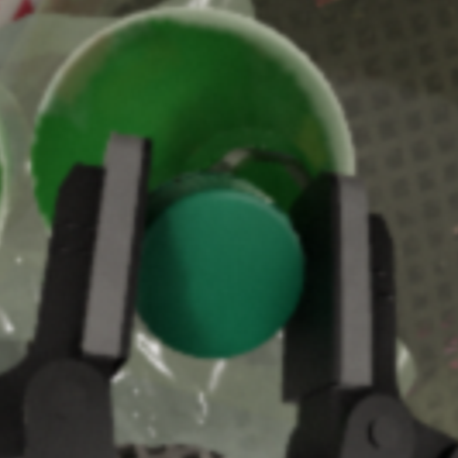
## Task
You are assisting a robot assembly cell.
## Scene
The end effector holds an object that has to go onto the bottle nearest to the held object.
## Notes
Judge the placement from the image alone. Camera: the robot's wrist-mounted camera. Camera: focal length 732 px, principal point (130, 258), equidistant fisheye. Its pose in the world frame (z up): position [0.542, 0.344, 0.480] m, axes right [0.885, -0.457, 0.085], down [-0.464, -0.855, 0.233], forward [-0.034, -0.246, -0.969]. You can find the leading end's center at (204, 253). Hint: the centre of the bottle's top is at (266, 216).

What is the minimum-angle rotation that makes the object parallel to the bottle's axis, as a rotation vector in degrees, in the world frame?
[-1, 2, 0]
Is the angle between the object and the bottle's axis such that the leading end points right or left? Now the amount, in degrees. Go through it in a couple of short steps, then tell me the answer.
Leading end at (204, 253)
10 mm back along its center line: (213, 268)
If it were straight, that would be at (214, 266)
The difference has a component of 0.9 px left
At about 5.61 px/mm, that's 0.9 / 5.61 = 0.2 mm
Its back end leans asin(0.2 / 10) = 1° that way, so its leading end points right
Final answer: 1° right
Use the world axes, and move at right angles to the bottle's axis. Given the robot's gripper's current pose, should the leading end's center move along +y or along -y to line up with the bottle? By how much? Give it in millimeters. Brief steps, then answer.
Move right ≈ 13.3 mm, along [0.89, -0.46, 0.00]
Move down in the image ≈ -5.9 mm, along [-0.46, -0.89, 0.00]
y: 13.3 × -0.46 + -5.9 × -0.89 = -0.9 mm
Final answer: 0.9 mm -y
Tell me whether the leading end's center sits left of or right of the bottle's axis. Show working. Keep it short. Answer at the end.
Leading end at (204, 253), bottle at (266, 216)
Gap along the axis ≈ 4.9 mm
Pushed straight on, it lands at (199, 247)
Its miss has a component of 66.6 px left
Scale that way ≈ 5.0 px/mm
Offset = 66.6 / 5.0 = 13.3 mm
Final answer: left
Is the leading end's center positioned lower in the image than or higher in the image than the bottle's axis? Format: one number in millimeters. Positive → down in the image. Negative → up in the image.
5.9
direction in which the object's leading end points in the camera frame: [-0.07, -0.26, 0.96]
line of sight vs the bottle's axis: 19°
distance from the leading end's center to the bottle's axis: 14.6 mm
